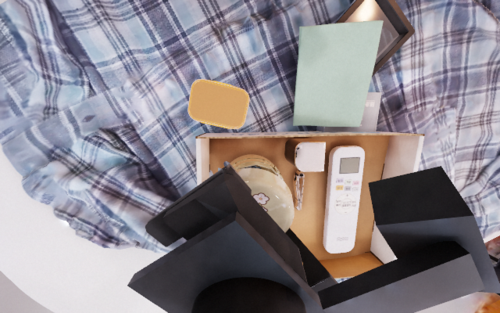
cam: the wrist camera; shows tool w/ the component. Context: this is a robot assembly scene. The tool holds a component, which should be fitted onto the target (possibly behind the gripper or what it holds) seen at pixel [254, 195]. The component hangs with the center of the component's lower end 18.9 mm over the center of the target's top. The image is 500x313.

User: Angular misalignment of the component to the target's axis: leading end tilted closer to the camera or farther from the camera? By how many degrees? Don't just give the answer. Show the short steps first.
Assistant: Leading end at (252, 201)
10 mm back along its center line: (251, 209)
If it were straight, that would be at (253, 207)
The difference has a component of 2.0 px farther from the camera
At about 1.01 px/mm, that's 2.0 / 1.01 = 2.0 mm
Its back end leans asin(2.0 / 10) = 12° that way, so its leading end points closer to the camera
=> 12° closer
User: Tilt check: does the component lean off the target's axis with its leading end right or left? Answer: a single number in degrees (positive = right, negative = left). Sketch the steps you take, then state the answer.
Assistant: Leading end at (252, 201)
10 mm back along its center line: (251, 209)
If it were straight, that would be at (253, 207)
The difference has a component of 2.6 px left
At about 1.11 px/mm, that's 2.6 / 1.11 = 2.3 mm
Its back end leans asin(2.3 / 10) = 13° that way, so its leading end points right
=> 13
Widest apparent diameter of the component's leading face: 79 px
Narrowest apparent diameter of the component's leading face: 61 px
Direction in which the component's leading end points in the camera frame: [0.10, -0.45, 0.89]
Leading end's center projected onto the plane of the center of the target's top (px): (250, 193)
